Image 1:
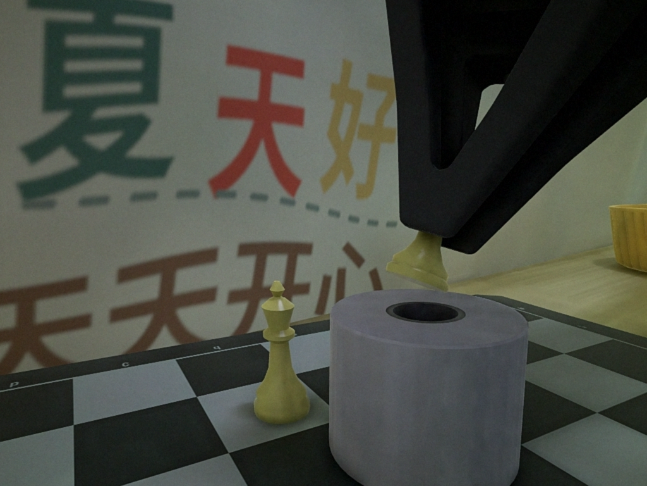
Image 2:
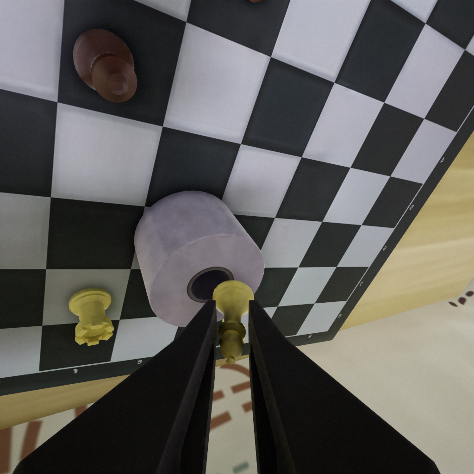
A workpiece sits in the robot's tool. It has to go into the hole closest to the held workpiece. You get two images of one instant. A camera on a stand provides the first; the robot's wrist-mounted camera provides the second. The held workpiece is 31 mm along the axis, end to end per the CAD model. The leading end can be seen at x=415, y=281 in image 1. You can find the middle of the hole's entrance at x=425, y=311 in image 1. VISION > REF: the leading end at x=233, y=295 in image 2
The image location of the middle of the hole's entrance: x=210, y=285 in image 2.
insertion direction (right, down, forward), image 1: [-0.01, 0.99, 0.14]
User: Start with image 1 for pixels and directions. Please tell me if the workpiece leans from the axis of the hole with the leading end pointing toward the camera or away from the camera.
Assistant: toward
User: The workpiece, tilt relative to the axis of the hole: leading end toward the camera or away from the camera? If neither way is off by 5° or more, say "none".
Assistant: toward
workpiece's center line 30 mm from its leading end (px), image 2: x=233, y=356
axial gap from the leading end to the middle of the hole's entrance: 9.5 mm
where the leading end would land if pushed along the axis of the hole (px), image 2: x=224, y=280
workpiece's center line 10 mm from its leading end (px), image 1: x=428, y=245
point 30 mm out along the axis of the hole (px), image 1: x=429, y=200
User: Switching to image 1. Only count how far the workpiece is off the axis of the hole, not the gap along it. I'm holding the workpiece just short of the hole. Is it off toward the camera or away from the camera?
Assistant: It's off toward the camera.
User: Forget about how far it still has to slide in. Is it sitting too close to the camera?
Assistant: Yes
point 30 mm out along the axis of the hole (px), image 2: x=239, y=341
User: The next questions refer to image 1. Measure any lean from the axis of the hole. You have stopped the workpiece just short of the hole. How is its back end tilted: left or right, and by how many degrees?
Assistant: Right, 17°
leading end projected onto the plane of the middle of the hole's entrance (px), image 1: x=414, y=317
